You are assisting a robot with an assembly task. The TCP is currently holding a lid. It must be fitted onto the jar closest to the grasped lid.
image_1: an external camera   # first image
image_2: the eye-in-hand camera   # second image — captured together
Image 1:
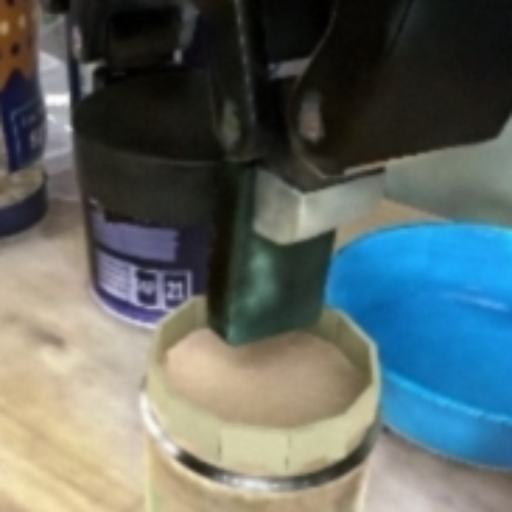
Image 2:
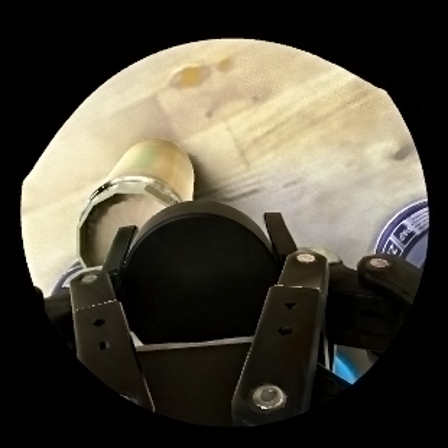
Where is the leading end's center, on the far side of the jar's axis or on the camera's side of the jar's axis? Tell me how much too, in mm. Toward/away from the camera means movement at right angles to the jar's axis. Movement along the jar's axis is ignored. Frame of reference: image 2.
camera's side, 8.0 mm
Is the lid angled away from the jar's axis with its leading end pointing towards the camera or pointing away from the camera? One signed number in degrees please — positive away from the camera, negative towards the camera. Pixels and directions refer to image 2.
0
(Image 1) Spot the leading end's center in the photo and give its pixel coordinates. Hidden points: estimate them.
x=196, y=169
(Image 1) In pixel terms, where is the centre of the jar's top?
x=261, y=351
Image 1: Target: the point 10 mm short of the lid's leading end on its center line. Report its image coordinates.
x=197, y=123
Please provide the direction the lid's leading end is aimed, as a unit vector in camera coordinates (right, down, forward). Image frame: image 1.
[0.03, 0.85, 0.53]
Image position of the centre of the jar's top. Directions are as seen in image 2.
x=129, y=243
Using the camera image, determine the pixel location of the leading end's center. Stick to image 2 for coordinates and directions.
x=201, y=272
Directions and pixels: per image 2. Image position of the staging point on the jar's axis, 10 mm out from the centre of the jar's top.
x=125, y=254
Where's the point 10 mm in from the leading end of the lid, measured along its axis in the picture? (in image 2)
x=200, y=288
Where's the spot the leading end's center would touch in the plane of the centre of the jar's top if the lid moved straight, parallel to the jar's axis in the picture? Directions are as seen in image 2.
x=202, y=240
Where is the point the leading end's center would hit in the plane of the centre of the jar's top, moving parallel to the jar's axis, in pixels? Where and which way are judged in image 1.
x=193, y=276
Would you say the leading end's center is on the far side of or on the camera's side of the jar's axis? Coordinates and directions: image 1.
far side
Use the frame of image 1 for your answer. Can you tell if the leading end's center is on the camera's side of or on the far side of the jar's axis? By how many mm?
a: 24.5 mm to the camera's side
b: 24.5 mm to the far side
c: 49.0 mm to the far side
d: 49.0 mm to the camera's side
b
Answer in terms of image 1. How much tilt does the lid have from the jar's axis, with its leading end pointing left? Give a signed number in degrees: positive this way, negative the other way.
0
